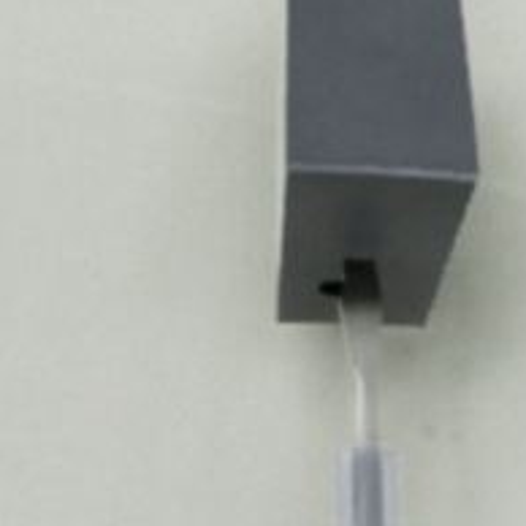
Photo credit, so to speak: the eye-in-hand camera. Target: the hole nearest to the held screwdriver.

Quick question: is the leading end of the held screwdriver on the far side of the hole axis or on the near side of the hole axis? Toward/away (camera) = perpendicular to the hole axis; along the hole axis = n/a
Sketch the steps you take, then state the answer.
Leading end at (359, 260), hole at (342, 288)
Gap along the axis ≈ 0.7 mm
Pushed straight in, it lands at (359, 255)
Its miss has a component of 32.9 px to the near side
Scale that way ≈ 4.76 px/mm
Offset = 32.9 / 4.76 = 6.9 mm
So: near side
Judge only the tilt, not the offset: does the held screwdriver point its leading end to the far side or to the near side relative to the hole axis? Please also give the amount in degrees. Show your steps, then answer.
If it were straight, the held screwdriver would be seen about 56° from end-on
It's seen about 58° from end-on
Its rear end leans 58 - 56 = 2° to the far side, so its leading end points to the near side
So: near side, 2°
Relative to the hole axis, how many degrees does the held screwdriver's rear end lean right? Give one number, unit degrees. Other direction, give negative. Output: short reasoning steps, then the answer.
Leading end at (359, 260)
20 mm back along its center line: (365, 425)
If it were straight, that would be at (363, 423)
The difference has a component of 1.7 px right
At about 10.39 px/mm, that's 1.7 / 10.39 = 0.2 mm
Its rear end leans asin(0.2 / 20) = 1° that way, so its leading end points left
So: 1
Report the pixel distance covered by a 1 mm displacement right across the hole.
9.3
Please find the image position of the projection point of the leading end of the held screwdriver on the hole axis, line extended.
(343, 293)
